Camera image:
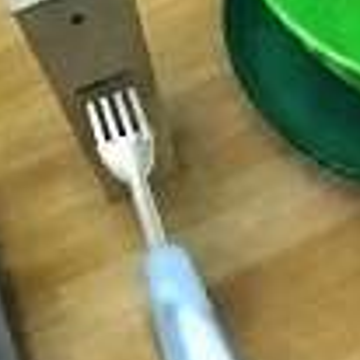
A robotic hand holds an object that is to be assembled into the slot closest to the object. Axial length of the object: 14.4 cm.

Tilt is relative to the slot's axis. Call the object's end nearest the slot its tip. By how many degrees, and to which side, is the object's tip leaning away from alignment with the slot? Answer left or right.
4 degrees, right
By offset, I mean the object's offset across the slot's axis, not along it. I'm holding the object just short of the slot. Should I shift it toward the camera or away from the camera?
I should shift it toward the camera.
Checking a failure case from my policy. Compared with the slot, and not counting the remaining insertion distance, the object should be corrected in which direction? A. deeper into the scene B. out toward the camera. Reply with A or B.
B
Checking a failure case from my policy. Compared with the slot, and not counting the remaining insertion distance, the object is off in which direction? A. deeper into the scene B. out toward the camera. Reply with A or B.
A
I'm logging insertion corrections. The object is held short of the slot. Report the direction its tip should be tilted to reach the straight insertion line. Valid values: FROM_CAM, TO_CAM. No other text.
FROM_CAM
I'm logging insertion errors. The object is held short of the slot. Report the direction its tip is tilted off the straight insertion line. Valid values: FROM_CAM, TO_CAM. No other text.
TO_CAM
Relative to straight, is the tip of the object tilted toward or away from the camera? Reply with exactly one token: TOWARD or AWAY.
TOWARD
